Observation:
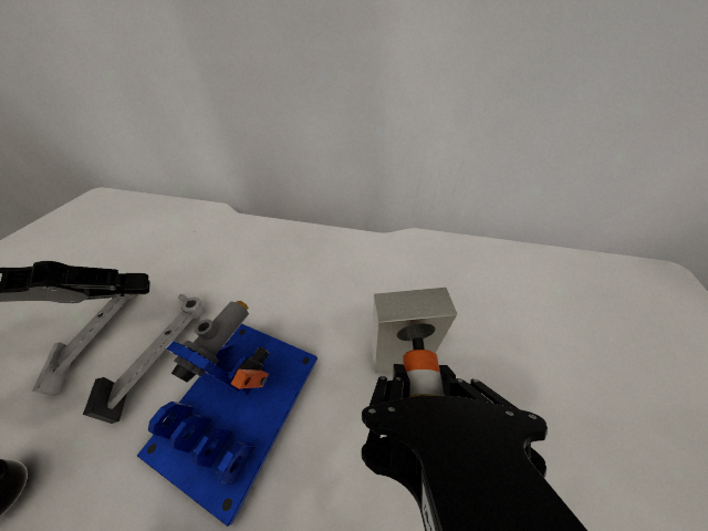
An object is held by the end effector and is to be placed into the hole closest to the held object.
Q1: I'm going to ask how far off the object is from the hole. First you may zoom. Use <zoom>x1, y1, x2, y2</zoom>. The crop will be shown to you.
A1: <zoom>360, 290, 480, 410</zoom>
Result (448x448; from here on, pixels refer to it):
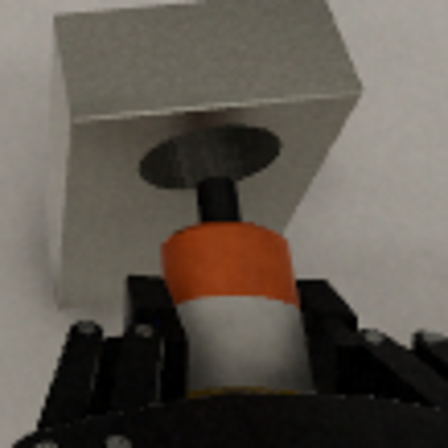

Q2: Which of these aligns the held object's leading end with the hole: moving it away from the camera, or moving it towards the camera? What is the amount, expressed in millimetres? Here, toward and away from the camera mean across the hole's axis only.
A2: Hard to tell from this view: somewhere between 8 mm towards and 2 mm away. I'd look again from closer, or from another side.

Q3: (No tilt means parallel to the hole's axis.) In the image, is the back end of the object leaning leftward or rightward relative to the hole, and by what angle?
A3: Leftward, 8°

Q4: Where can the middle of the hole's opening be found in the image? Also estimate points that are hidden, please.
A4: (209, 159)

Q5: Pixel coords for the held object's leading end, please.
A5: (215, 183)

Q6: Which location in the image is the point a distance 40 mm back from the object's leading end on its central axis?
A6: (240, 380)

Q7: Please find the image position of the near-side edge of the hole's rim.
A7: (201, 128)

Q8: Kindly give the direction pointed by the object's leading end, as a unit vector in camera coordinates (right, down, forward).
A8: [0.05, -0.77, 0.64]

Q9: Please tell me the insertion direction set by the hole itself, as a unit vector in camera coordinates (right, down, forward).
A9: [-0.08, -0.75, 0.66]

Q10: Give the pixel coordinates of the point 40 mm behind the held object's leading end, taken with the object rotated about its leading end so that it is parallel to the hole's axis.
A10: (268, 378)

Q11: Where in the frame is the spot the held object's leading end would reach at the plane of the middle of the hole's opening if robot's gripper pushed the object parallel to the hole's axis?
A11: (210, 164)
